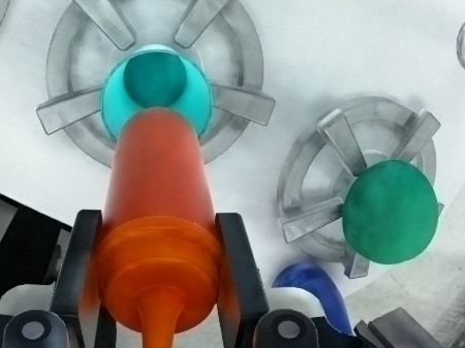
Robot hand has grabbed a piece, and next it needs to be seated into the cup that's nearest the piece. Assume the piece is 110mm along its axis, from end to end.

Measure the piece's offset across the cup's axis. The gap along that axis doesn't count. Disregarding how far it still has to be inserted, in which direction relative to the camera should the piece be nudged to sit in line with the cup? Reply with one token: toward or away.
toward
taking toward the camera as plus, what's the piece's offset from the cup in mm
-17 mm
